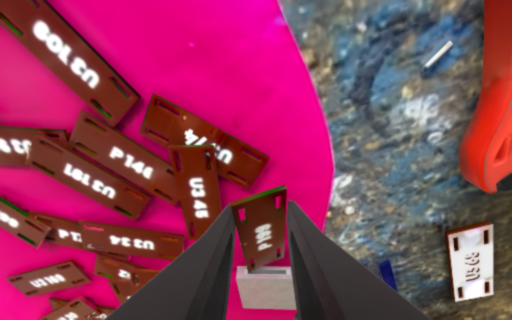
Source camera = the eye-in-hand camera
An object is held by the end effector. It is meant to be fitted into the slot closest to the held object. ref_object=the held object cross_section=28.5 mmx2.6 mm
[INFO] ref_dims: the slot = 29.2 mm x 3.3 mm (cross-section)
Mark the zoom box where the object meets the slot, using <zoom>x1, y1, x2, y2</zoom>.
<zoom>190, 140, 370, 320</zoom>
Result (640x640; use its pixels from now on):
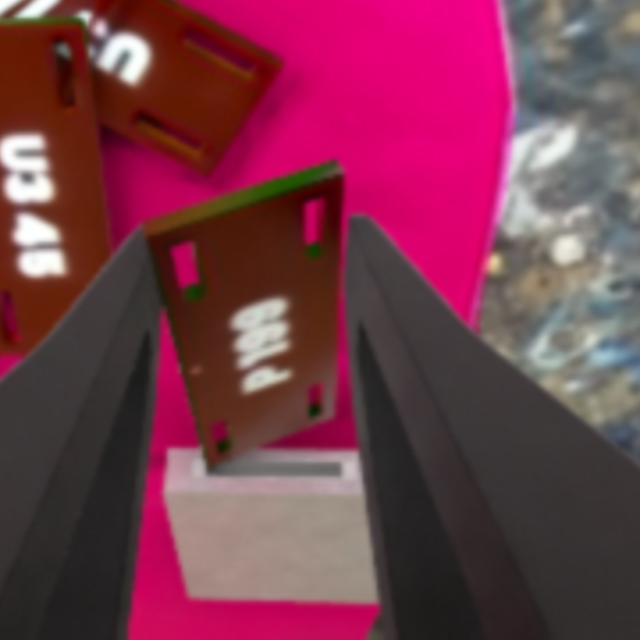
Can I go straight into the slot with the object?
No. Swing the object's rear end 7 deg away from the camera, pivoting on its leading end. Roll it 21 deg clockwise, as seen from its rear end. Shift the object 2.1 mm toward the camera. Then slide it straight in.
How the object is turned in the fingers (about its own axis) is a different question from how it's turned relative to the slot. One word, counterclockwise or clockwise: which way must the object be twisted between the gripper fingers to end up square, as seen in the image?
clockwise
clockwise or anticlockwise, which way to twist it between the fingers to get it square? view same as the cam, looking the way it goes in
clockwise
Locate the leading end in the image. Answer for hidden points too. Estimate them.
(269, 435)
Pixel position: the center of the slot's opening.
(273, 469)
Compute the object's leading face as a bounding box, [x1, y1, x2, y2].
[202, 405, 335, 468]
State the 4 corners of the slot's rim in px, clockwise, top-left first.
(205, 460), (342, 462), (343, 477), (204, 475)
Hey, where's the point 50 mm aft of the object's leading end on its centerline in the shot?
(256, 310)
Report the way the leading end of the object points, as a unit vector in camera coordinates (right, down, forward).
[0.07, 0.73, 0.68]
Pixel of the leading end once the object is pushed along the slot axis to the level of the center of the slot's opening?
(271, 459)
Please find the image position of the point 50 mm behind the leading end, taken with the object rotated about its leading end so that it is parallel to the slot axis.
(258, 278)
